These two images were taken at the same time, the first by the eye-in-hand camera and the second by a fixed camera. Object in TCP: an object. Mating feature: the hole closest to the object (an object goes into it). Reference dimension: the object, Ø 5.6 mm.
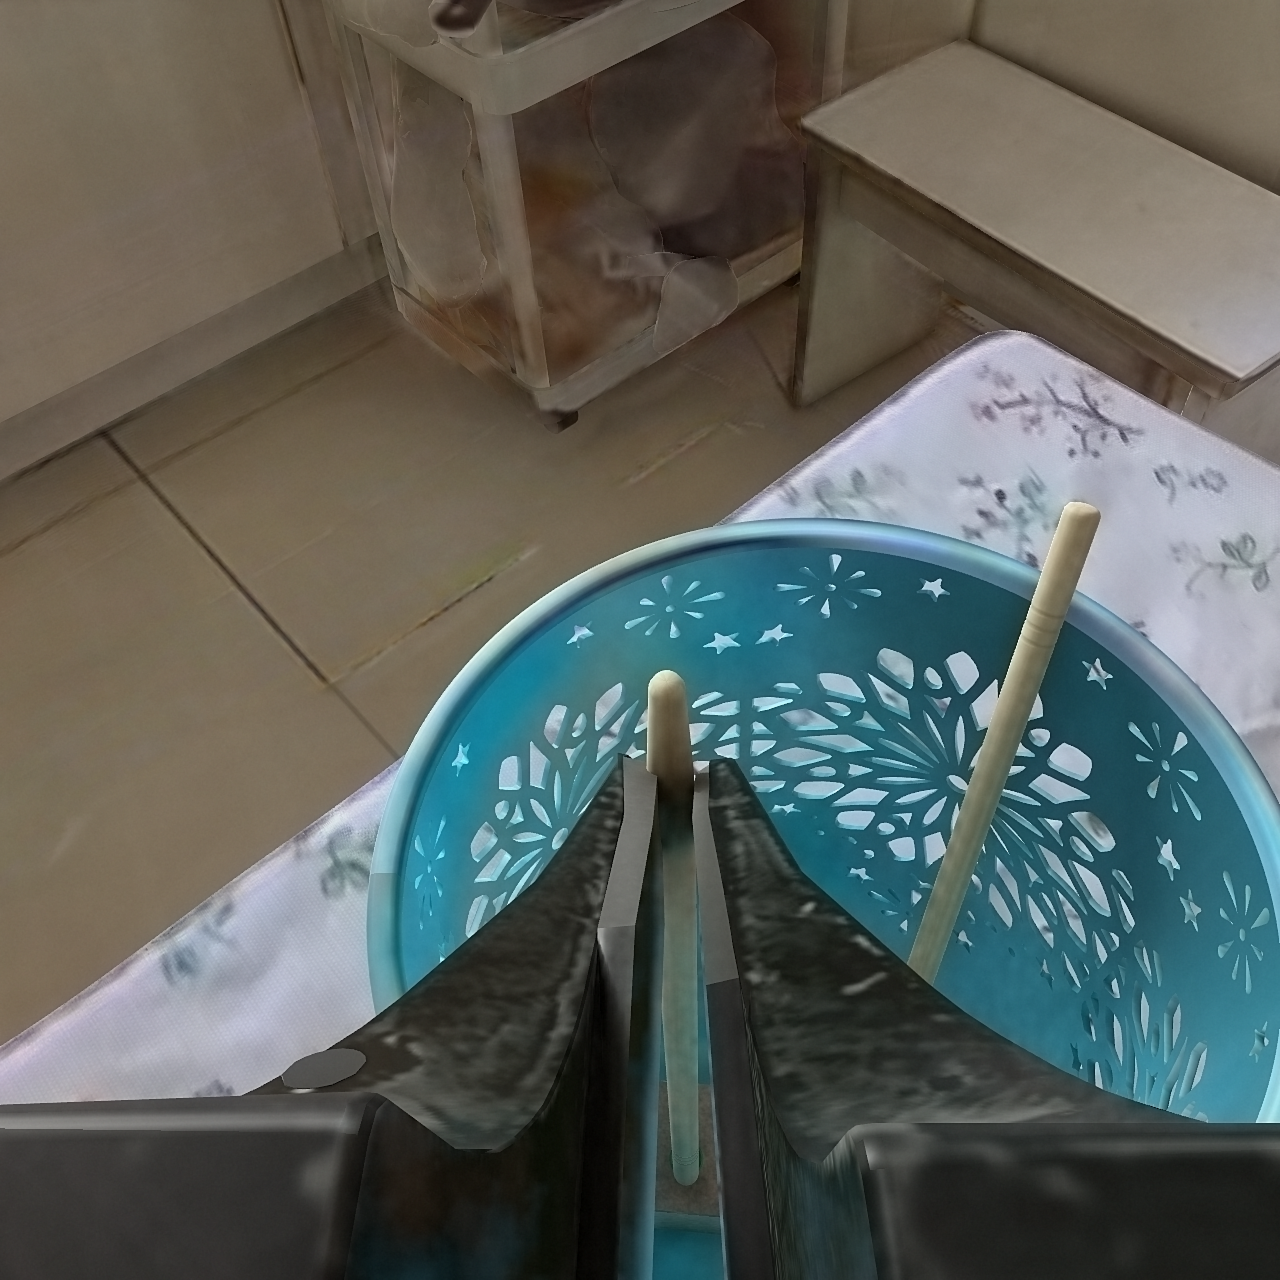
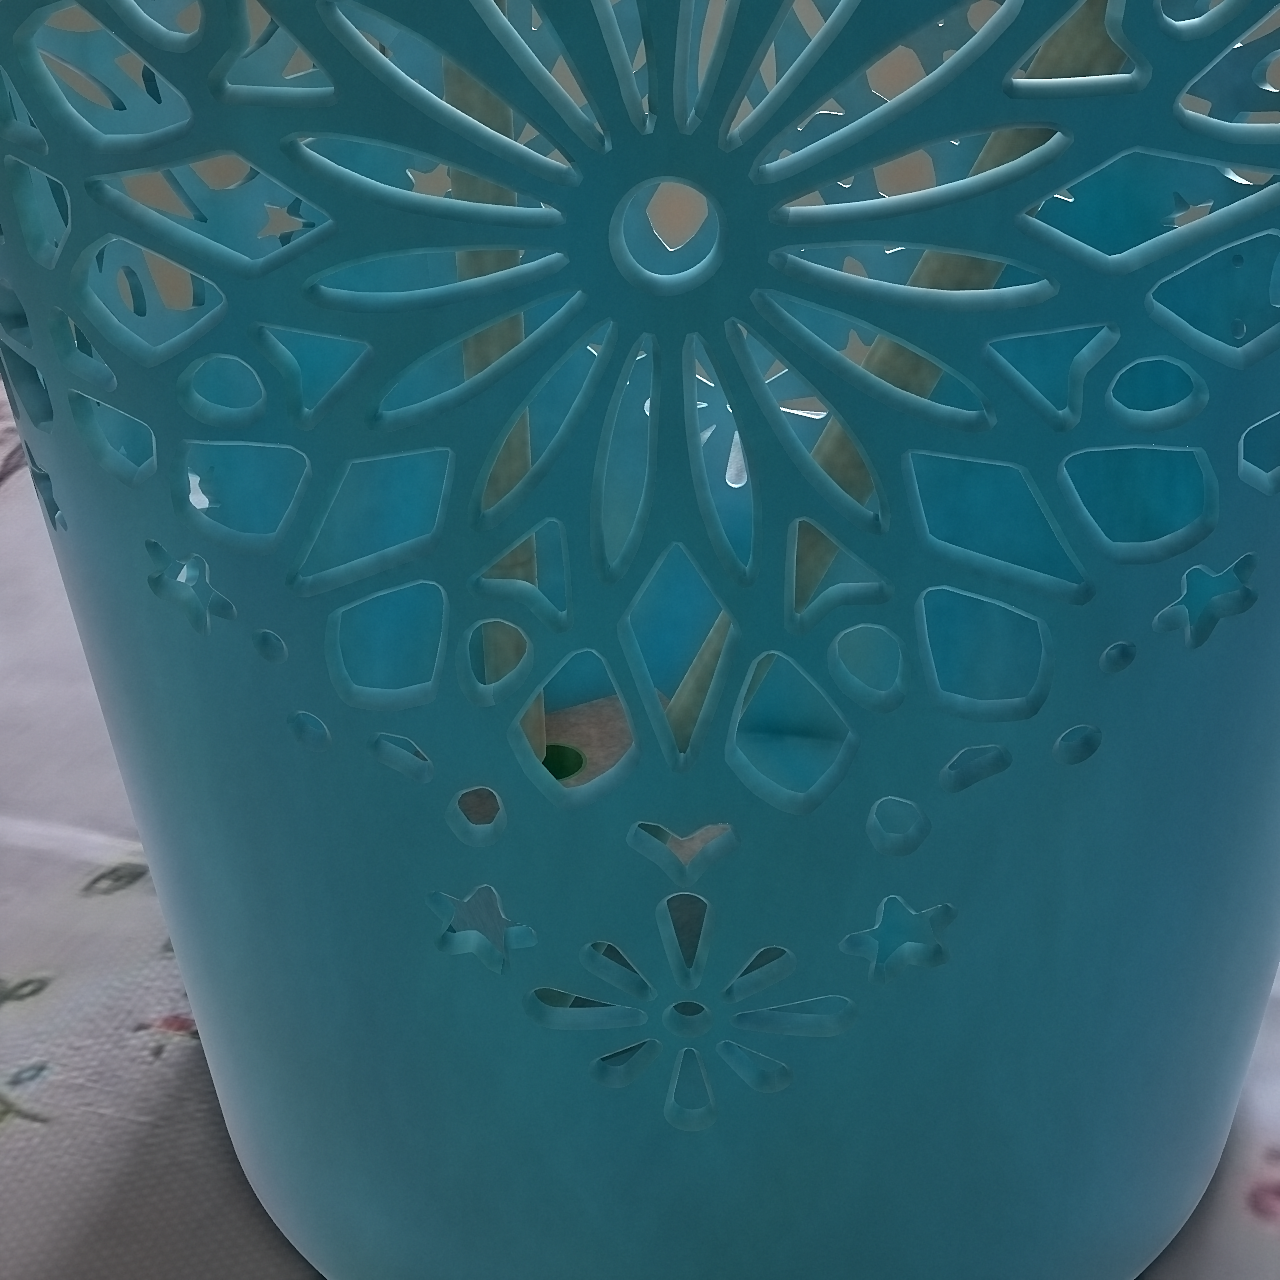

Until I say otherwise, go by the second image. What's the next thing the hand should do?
Move the object 3.1 mm right and 1.6 mm away from the camera. Then guide it straight in.
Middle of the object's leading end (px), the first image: (686, 1173)
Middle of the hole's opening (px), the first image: (686, 1158)
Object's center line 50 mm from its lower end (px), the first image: (683, 1105)
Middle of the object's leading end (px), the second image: (519, 761)
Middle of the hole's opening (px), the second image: (549, 762)
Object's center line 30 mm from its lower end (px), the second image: (502, 494)
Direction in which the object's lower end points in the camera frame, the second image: [0.02, 0.87, 0.48]
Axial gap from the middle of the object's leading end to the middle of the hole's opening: 1.3 mm
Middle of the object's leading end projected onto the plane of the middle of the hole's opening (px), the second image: (520, 772)
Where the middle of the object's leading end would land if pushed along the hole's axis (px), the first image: (686, 1174)
